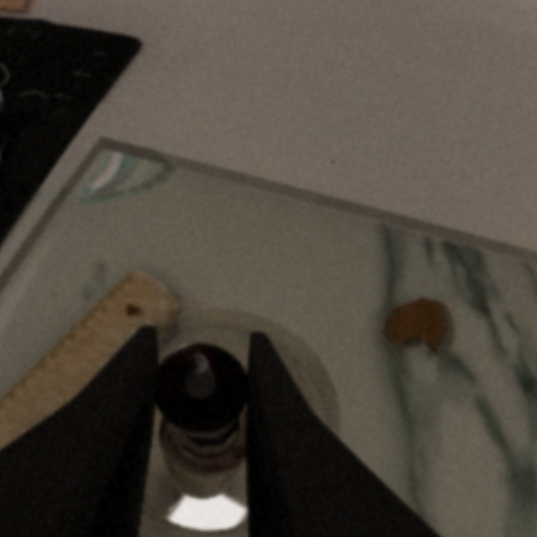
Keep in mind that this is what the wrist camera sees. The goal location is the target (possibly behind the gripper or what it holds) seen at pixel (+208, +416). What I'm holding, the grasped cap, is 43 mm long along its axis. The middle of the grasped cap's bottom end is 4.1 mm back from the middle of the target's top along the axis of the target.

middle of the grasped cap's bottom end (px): [201, 395]
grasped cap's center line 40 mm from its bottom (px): [197, 365]
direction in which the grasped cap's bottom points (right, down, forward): [-0.05, 0.50, 0.87]
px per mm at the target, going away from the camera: 3.9
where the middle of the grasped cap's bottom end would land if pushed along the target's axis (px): [201, 400]
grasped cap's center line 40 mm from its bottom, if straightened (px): [204, 322]
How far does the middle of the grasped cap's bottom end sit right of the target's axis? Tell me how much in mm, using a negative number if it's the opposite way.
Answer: -1.9
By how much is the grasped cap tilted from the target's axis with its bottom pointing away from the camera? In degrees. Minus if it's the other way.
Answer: 11.1
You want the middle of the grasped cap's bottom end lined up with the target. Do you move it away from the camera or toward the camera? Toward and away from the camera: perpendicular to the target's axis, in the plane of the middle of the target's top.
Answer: toward
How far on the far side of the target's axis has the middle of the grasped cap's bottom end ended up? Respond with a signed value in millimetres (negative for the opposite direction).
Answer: 4.0
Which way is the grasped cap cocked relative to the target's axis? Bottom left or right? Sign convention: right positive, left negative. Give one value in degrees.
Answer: 1.1
